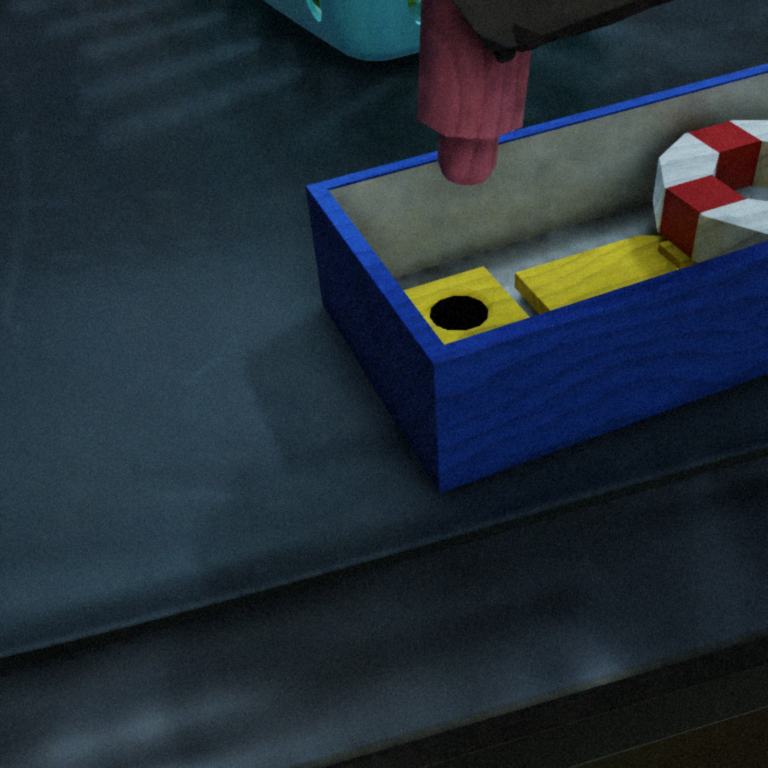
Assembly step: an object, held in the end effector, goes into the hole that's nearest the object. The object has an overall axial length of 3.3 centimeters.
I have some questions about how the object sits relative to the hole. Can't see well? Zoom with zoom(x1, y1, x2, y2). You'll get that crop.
zoom(220, 10, 660, 450)
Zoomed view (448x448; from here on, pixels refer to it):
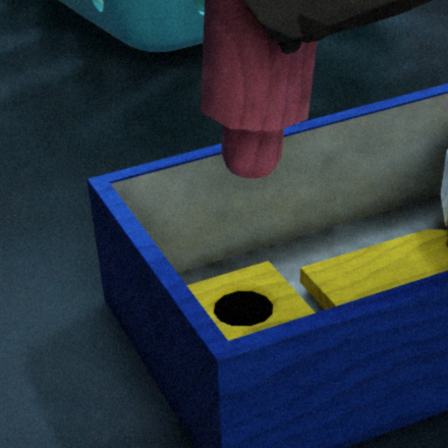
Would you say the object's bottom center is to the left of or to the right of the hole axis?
Right
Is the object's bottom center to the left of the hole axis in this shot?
No
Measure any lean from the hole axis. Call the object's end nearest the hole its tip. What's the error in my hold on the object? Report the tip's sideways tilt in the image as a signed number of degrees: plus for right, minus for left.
-5°
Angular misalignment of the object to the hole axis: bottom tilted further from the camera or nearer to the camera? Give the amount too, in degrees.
0°
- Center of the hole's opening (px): (243, 304)
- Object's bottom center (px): (250, 167)
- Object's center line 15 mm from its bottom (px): (256, 83)
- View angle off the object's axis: 61°
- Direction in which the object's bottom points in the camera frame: [-0.01, 0.74, 0.67]
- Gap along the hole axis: 29.2 mm
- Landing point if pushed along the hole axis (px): (252, 305)
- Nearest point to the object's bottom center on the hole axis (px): (240, 167)
